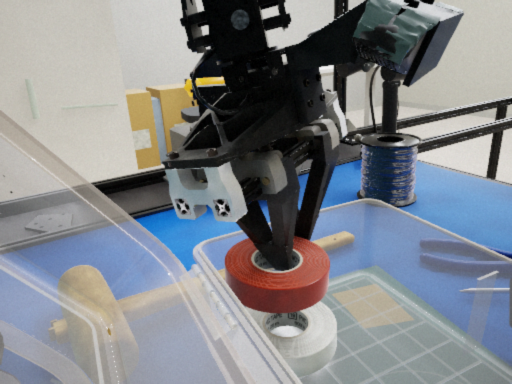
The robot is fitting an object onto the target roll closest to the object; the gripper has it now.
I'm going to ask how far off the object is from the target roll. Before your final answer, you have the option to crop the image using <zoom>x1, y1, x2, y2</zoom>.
<zoom>170, 174, 380, 384</zoom>
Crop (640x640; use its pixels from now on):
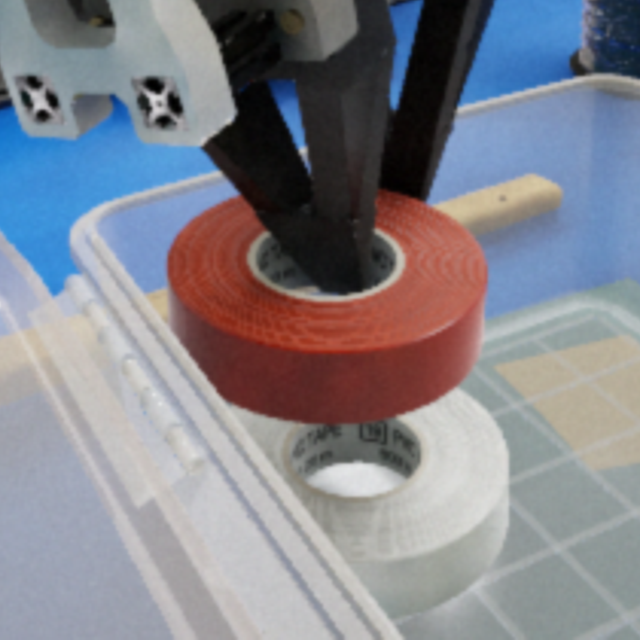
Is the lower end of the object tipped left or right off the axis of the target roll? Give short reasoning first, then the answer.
Lower end at (324, 324)
10 mm back along its center line: (325, 287)
If it were straight, that would be at (323, 286)
The difference has a component of 2.2 px right
At about 4.36 px/mm, that's 2.2 / 4.36 = 0.5 mm
Its top leans asin(0.5 / 10) = 3° that way, so its lower end points left
=> Left
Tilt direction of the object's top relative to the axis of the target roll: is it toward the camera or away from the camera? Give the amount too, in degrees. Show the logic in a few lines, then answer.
Lower end at (324, 324)
10 mm back along its center line: (325, 287)
If it were straight, that would be at (323, 286)
The difference has a component of 0.4 px toward the camera
At about 2.33 px/mm, that's 0.4 / 2.33 = 0.2 mm
Its top leans asin(0.2 / 10) = 1° that way, so its lower end points away from the camera
=> 1° toward
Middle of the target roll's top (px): (355, 450)
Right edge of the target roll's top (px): (508, 447)
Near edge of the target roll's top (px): (361, 564)
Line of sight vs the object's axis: 56°
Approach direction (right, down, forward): [0.06, 0.93, 0.35]
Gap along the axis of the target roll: 35.5 mm
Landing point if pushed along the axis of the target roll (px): (330, 449)
